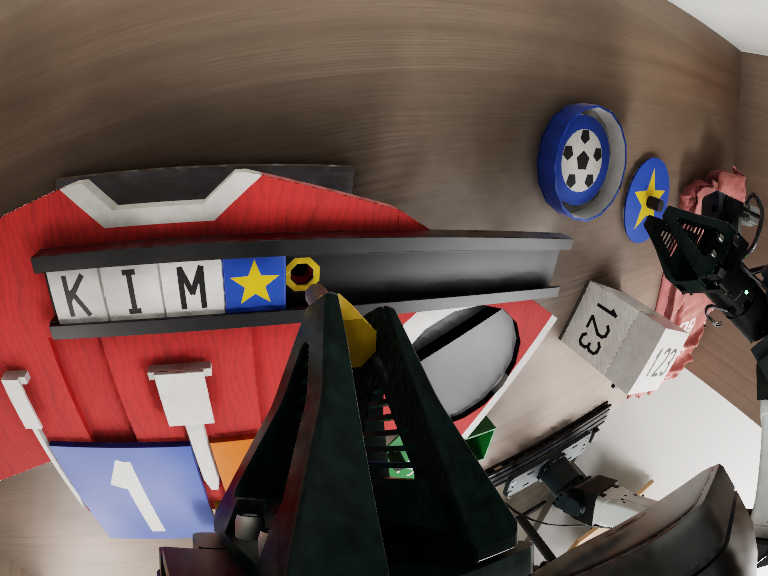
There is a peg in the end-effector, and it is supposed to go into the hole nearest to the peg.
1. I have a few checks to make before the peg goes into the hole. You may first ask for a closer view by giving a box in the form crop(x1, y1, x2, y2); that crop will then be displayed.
crop(250, 240, 350, 340)
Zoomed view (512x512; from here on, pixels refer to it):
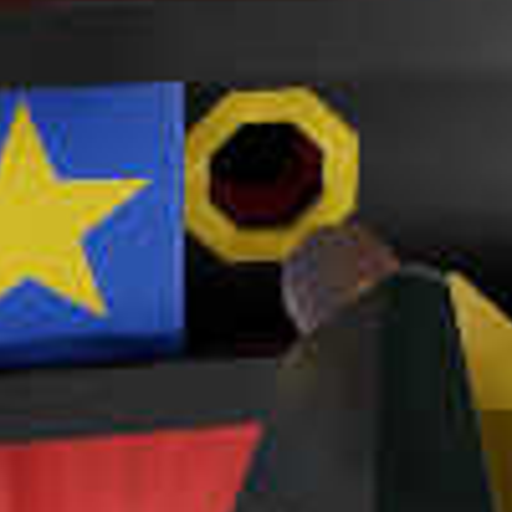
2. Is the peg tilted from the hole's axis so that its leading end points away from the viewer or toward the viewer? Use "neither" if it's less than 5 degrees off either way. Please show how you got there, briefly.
Leading end at (330, 267)
10 mm back along its center line: (354, 302)
If it were straight, that would be at (356, 323)
The difference has a component of 18.5 px toward the viewer
At about 10.86 px/mm, that's 18.5 / 10.86 = 1.7 mm
Its back end leans asin(1.7 / 10) = 10° that way, so its leading end points away from the viewer
Final answer: away
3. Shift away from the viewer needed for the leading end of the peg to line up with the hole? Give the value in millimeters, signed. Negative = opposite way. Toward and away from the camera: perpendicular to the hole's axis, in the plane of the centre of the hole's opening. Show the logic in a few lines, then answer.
Leading end at (330, 267), hole at (266, 177)
Gap along the axis ≈ 27.6 mm
Pushed straight in, it lands at (273, 141)
Its miss has a component of 30.3 px toward the viewer
Scale that way ≈ 9.32 px/mm
Offset = 30.3 / 9.32 = 3.3 mm
Final answer: 3.3
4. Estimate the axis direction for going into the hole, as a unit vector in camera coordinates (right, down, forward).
[-0.36, -0.43, 0.83]
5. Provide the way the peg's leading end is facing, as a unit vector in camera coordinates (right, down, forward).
[-0.36, -0.27, 0.89]
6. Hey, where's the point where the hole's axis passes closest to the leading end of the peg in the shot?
(322, 307)
